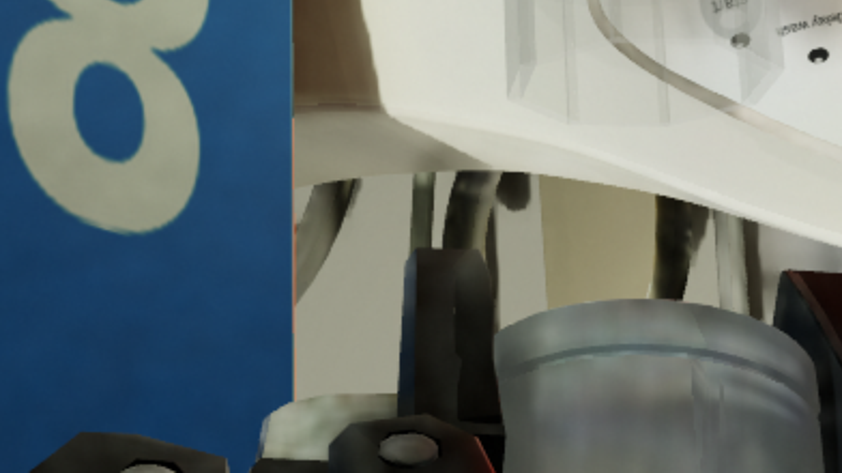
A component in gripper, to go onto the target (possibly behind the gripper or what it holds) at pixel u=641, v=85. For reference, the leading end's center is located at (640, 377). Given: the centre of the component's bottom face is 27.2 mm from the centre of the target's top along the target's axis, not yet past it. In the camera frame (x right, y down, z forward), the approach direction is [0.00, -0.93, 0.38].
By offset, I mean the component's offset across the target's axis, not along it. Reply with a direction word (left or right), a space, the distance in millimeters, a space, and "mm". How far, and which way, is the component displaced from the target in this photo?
left 1.7 mm
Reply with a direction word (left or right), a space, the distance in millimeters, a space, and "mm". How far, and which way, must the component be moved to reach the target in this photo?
right 1.7 mm
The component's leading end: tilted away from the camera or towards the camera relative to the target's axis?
Away
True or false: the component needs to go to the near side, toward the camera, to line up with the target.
True
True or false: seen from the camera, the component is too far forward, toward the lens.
False
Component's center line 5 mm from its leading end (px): (643, 429)
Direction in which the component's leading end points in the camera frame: [0.06, -0.80, 0.60]
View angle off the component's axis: 65°
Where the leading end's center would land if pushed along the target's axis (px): (623, 95)
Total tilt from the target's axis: 15°
